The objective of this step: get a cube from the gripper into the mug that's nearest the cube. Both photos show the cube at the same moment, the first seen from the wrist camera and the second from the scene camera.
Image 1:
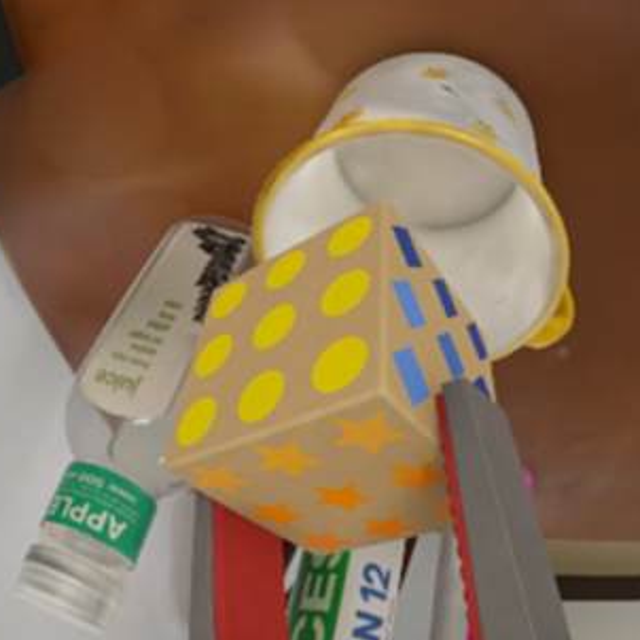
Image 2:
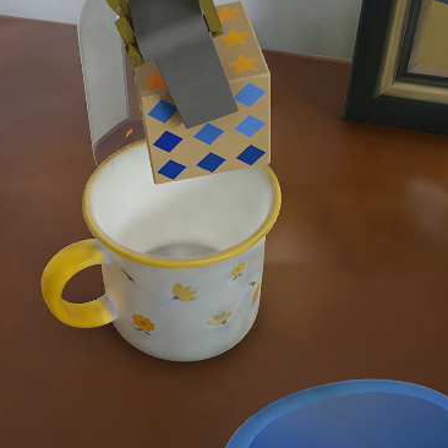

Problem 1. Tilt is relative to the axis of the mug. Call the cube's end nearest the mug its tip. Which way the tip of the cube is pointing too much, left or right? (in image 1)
It points too much to the left.
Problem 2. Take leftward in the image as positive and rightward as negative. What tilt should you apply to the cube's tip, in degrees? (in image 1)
-8.0°
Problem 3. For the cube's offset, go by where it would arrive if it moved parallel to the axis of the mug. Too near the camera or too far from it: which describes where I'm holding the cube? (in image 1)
Too near the camera.
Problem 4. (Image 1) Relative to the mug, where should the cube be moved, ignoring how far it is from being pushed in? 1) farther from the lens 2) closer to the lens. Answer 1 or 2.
1
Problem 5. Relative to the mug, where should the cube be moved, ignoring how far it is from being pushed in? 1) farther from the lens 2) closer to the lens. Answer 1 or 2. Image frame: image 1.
1
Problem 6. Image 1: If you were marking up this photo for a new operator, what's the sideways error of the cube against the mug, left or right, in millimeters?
Left, 12 mm
